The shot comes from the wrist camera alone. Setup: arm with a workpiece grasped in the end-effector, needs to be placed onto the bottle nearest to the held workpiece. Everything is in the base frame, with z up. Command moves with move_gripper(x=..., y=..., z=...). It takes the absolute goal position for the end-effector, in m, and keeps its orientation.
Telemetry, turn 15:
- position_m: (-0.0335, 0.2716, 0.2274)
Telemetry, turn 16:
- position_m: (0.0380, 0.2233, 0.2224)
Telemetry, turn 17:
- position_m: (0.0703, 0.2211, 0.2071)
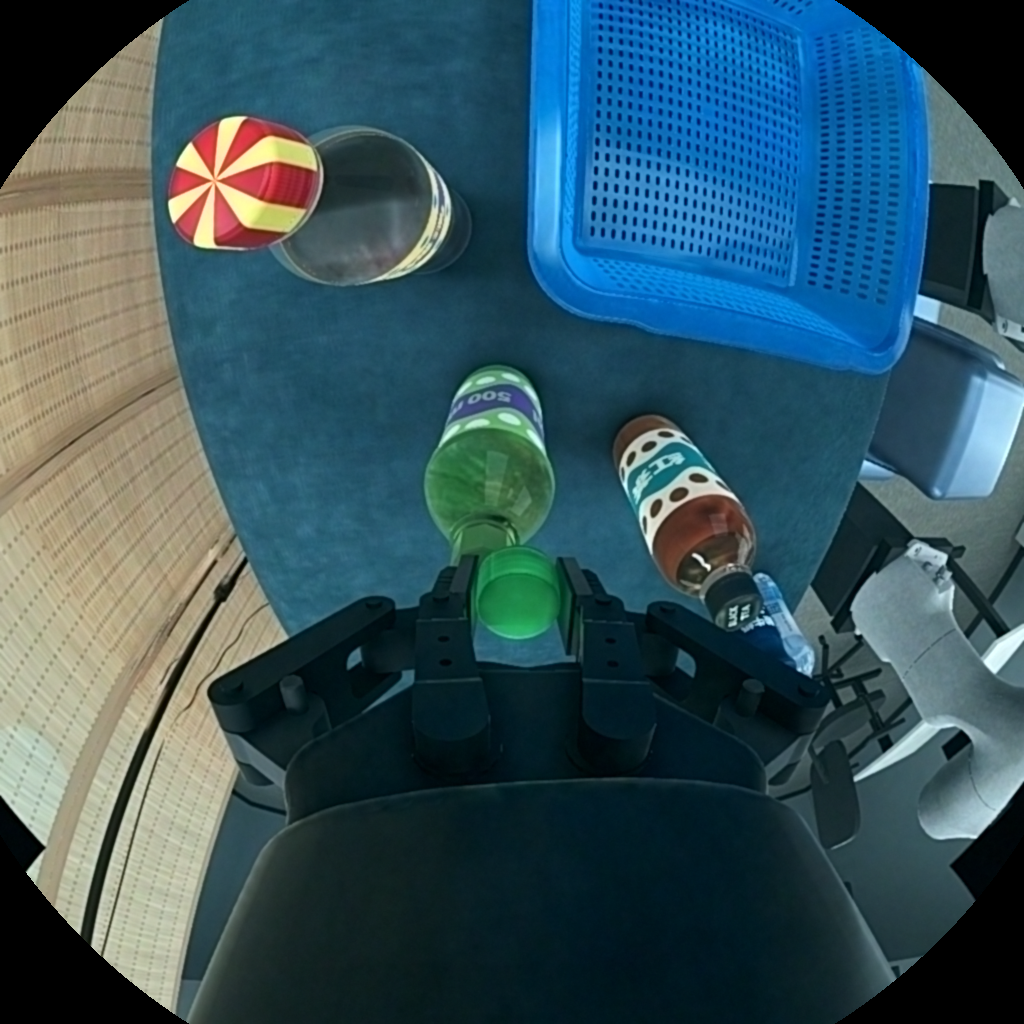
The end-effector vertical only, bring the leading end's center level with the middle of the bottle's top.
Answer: move_gripper(x=0.0703, y=0.2211, z=0.2022)
